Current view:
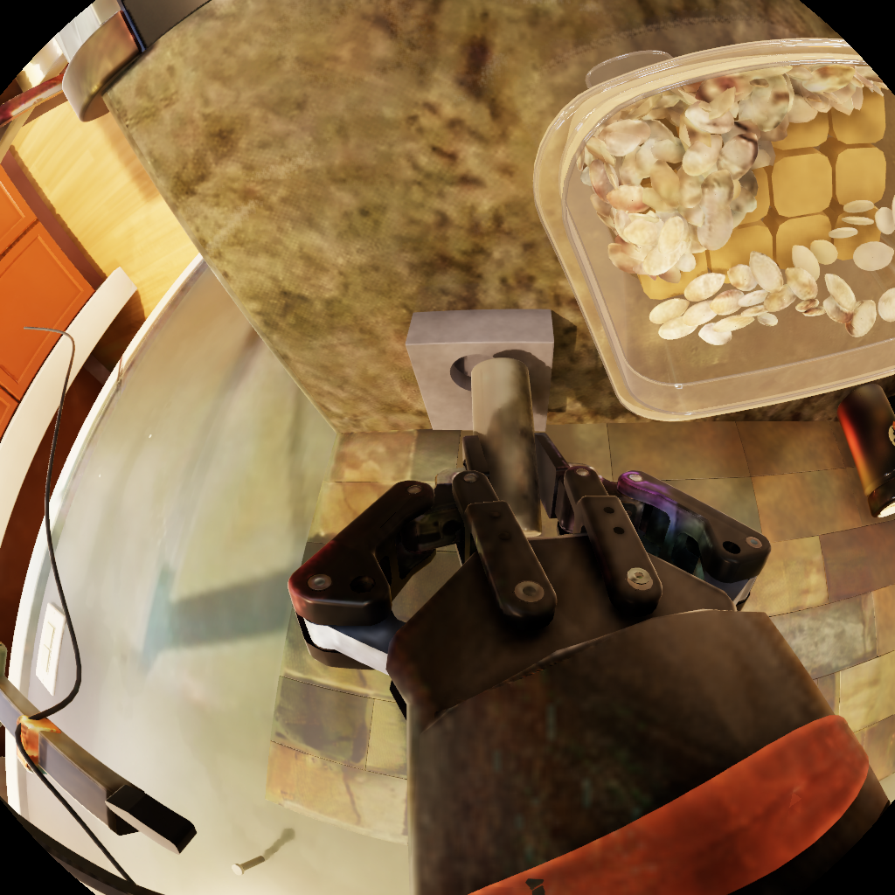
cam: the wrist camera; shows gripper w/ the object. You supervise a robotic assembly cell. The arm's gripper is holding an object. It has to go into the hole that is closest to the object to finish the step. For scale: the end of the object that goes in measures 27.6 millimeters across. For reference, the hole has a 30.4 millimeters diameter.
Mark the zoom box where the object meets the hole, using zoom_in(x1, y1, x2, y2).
zoom_in(360, 310, 680, 630)
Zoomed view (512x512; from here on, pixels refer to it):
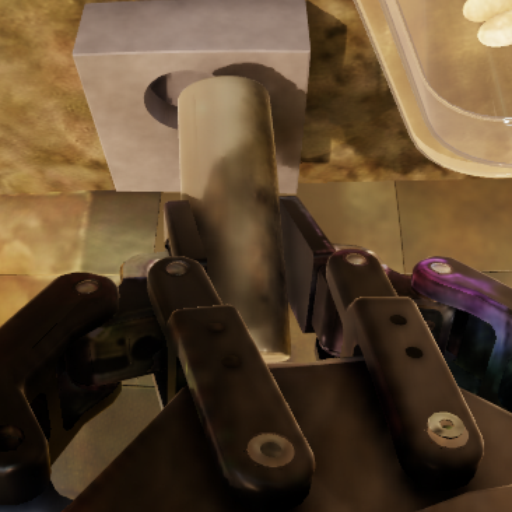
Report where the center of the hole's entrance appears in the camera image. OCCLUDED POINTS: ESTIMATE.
(190, 102)
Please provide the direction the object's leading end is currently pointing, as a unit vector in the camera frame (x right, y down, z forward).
[-0.01, -0.94, 0.34]
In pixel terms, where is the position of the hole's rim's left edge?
(143, 99)
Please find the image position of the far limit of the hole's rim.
(189, 131)
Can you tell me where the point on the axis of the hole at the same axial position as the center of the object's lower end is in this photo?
(189, 120)
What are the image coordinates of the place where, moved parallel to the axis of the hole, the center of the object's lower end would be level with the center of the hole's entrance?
(223, 80)
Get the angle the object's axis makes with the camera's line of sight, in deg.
59
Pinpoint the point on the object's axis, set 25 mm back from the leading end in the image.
(228, 174)
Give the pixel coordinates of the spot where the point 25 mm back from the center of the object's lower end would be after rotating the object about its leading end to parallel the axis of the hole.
(220, 166)
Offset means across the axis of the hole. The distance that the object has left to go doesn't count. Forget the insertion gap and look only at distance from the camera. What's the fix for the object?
Move it away from the camera.
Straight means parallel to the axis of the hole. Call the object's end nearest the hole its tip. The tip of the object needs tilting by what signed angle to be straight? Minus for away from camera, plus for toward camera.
-10°
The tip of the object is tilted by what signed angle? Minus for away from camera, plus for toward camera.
+10°
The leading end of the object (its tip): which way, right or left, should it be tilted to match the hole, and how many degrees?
Right, 6°
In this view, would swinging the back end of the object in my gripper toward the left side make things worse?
No
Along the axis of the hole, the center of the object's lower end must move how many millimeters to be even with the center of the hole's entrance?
8 mm
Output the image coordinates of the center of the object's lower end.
(223, 98)
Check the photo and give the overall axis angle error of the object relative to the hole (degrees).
12
